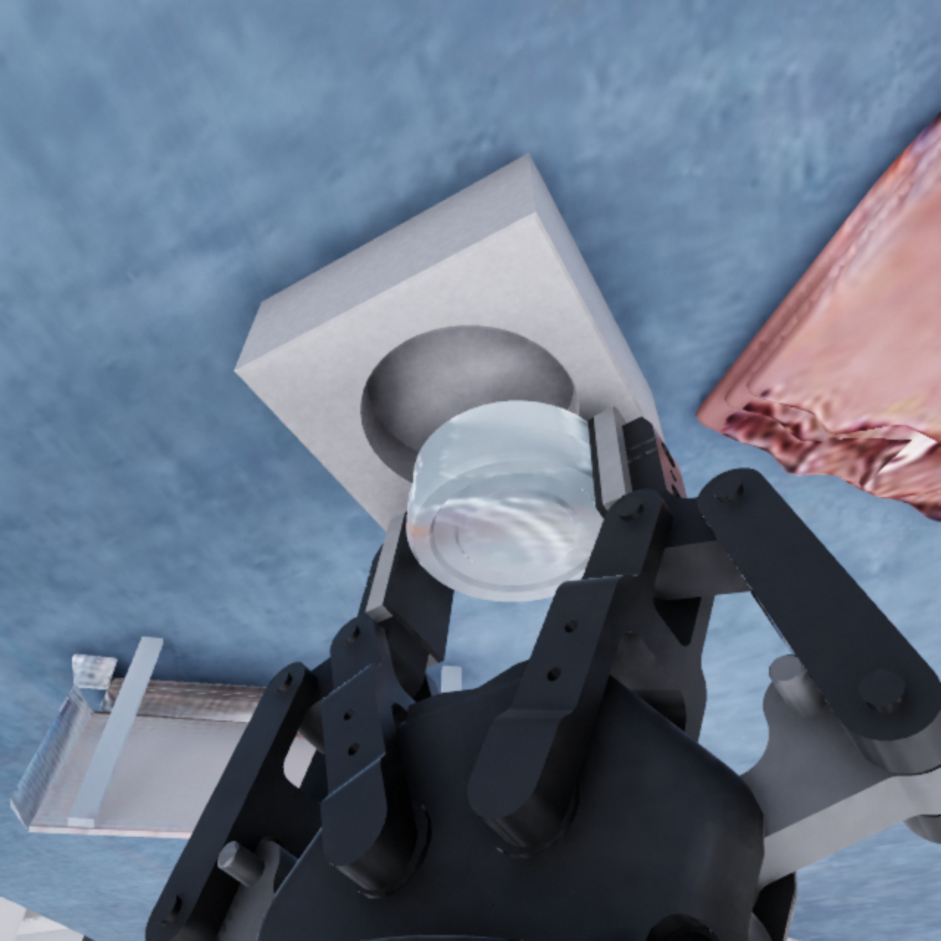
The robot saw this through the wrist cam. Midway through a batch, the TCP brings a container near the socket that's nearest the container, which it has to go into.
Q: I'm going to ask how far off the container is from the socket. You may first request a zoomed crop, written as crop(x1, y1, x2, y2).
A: crop(310, 270, 780, 740)
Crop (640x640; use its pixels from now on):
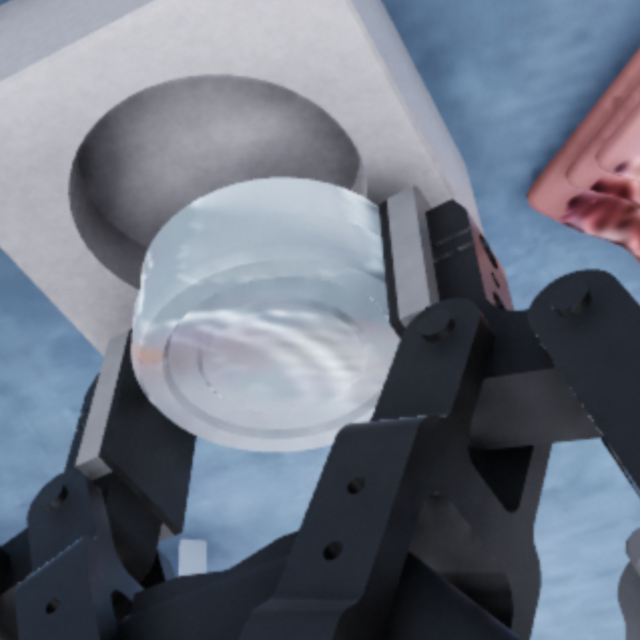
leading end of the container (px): (276, 277)
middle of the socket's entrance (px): (217, 202)
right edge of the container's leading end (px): (408, 273)
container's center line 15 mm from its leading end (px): (280, 335)
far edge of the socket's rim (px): (221, 308)
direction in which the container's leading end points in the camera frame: [-0.02, -0.69, 0.73]
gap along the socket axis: 2 mm
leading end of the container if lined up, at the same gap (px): (217, 210)
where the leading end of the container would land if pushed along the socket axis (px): (275, 269)

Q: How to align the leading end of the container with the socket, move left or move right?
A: left

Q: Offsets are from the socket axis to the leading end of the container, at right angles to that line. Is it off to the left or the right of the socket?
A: right

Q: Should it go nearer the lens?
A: Yes

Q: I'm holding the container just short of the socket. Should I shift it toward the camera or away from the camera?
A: I should shift it toward the camera.
